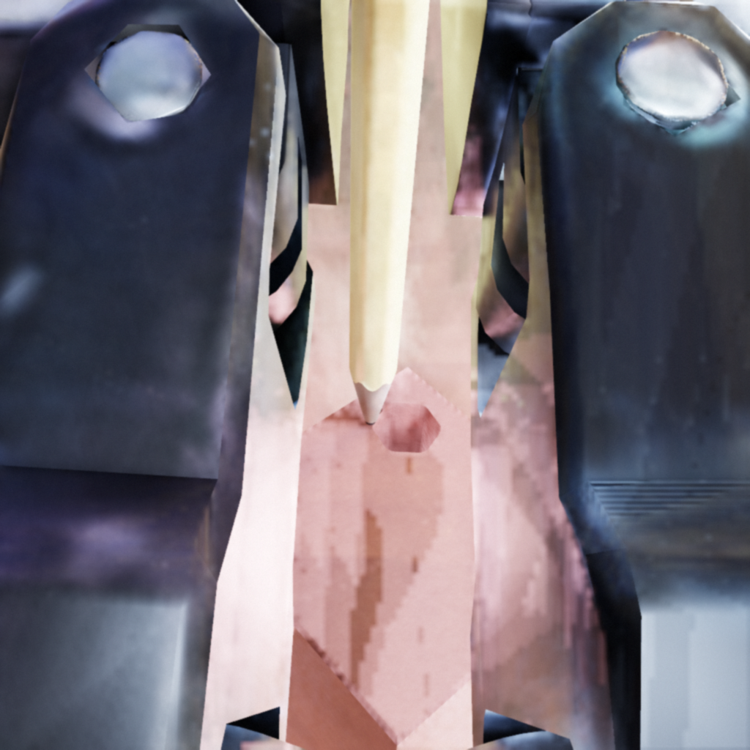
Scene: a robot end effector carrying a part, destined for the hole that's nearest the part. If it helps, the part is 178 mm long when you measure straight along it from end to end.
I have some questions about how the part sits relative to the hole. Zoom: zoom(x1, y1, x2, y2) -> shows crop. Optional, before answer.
zoom(220, 230, 470, 480)
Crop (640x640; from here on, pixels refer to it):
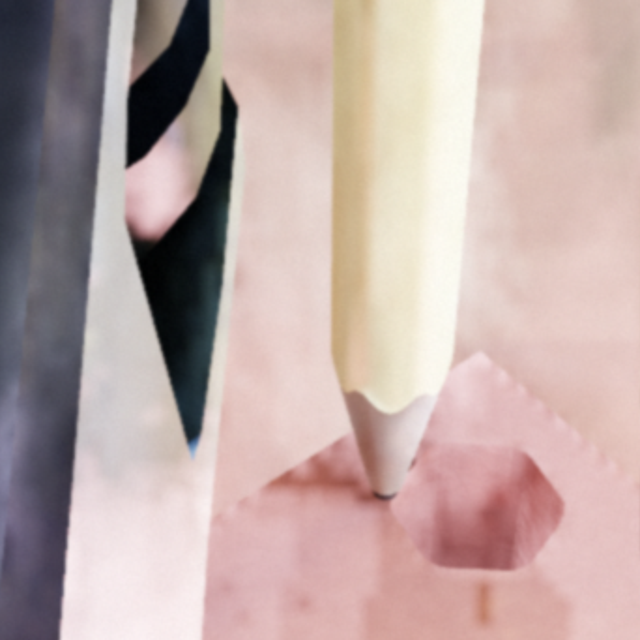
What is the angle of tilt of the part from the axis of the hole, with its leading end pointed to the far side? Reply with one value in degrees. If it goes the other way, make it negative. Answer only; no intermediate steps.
+9
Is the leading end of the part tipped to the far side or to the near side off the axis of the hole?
far side
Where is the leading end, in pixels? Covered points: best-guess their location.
(385, 492)
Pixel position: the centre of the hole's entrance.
(477, 505)
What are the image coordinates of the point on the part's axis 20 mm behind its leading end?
(393, 322)
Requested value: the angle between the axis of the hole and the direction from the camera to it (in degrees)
40
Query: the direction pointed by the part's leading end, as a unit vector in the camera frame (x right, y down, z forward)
[-0.03, 0.56, 0.83]
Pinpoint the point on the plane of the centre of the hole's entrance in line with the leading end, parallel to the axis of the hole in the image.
(384, 501)
